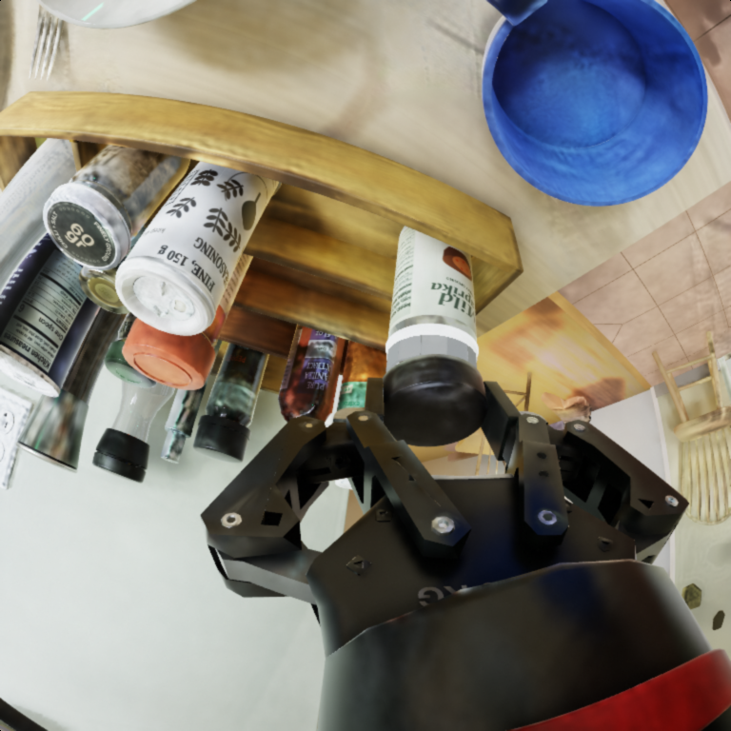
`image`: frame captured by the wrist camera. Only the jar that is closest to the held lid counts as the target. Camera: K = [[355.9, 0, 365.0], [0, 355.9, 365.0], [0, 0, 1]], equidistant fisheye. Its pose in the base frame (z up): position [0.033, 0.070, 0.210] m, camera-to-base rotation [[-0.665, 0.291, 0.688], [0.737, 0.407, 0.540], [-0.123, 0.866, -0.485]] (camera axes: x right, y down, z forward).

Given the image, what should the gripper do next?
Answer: Swing the held lid's back end 7° left and 14° farther from the camera, pivoting on its leading end. Then slide it straight on.
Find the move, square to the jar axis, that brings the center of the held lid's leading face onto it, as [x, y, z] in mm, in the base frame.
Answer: [0.5, 0.1, 0.0]
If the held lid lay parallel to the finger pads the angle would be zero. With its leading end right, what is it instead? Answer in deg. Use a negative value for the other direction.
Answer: 0
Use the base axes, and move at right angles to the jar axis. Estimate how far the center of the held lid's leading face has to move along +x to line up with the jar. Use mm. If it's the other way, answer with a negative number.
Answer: 0.5
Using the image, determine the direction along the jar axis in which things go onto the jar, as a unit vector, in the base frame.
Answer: [0.00, 0.00, -1.00]
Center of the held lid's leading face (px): (431, 392)
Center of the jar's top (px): (431, 378)
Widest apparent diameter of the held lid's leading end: 106 px
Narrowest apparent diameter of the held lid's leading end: 68 px
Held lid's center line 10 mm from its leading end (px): (432, 408)
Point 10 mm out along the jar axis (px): (430, 397)
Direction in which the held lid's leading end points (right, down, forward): [0.04, -0.71, 0.70]
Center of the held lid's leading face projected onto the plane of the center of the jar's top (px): (431, 378)
